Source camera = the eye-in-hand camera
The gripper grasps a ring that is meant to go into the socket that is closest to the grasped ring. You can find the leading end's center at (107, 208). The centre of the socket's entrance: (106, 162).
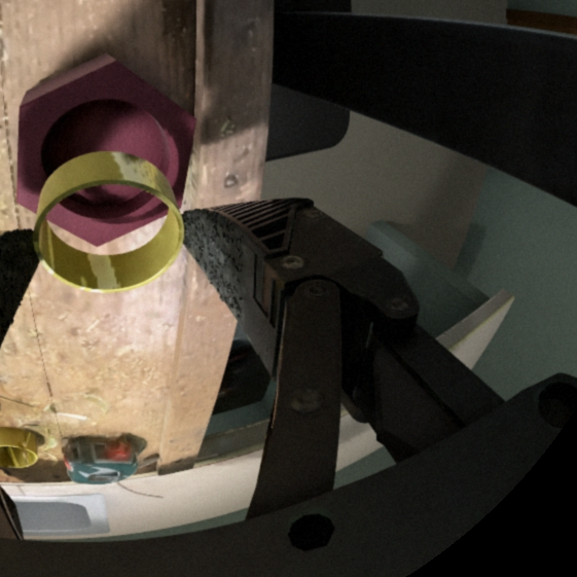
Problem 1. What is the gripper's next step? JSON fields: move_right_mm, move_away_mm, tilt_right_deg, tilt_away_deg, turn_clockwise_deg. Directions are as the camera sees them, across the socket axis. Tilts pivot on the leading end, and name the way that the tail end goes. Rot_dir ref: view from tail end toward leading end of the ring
{"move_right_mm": 4.9, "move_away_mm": -8.9, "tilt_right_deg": 6, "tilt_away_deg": -6, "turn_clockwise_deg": 0}
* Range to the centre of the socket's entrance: 16.4 cm
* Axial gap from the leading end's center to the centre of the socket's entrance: 24 mm
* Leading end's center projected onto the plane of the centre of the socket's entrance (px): (100, 183)
